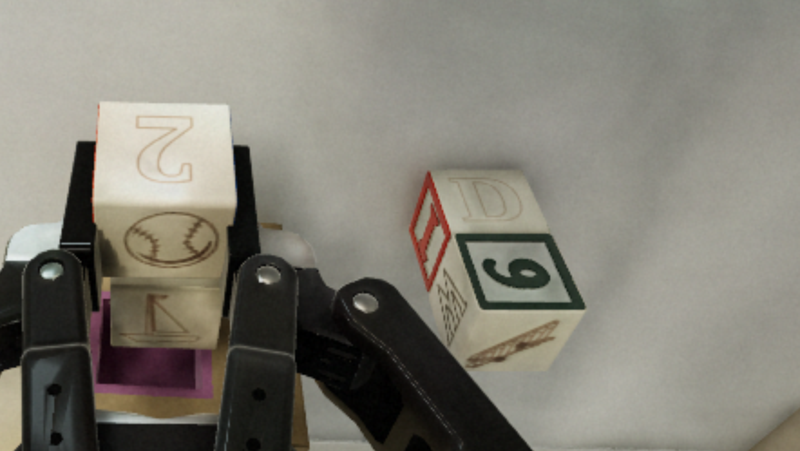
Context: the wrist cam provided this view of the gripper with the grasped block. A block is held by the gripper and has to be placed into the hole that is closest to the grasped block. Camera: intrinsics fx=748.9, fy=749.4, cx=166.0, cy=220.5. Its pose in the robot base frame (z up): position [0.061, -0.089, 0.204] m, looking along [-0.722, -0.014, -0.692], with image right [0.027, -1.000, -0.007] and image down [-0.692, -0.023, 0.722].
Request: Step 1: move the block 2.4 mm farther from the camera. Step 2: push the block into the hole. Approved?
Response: No. Swing the block's rear end 6.8° farther from the camera, pivoting on its leading end. Then make that move, and guide it straight in.
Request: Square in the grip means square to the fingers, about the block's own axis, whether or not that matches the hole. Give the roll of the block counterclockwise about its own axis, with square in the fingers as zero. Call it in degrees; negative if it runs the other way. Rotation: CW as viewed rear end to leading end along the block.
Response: 1.3
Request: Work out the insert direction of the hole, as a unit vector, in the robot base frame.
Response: [-1.00, 0.05, 0.00]
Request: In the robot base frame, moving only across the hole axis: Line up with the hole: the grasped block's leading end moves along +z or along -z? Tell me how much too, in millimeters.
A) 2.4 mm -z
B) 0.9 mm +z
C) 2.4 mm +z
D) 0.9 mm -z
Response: A
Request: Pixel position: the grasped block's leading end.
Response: (160,229)
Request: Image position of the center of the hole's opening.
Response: (150,341)
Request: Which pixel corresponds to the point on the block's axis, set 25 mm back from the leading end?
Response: (164,163)
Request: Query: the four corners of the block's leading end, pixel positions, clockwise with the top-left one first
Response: (102,182), (218,184), (224,281), (96,279)
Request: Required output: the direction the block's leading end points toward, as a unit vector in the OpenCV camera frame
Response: [-0.04, 0.60, 0.80]
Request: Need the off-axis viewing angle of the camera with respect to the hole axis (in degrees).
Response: 34.7°
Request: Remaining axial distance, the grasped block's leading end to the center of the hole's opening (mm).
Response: 52.3 mm
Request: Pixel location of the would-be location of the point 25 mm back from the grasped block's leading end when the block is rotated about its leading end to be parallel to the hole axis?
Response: (168,154)
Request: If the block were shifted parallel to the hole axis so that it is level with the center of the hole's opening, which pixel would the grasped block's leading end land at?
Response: (148,348)
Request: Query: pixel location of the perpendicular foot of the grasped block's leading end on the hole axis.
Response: (163,222)
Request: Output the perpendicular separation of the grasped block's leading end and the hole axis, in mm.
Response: 2.5 mm
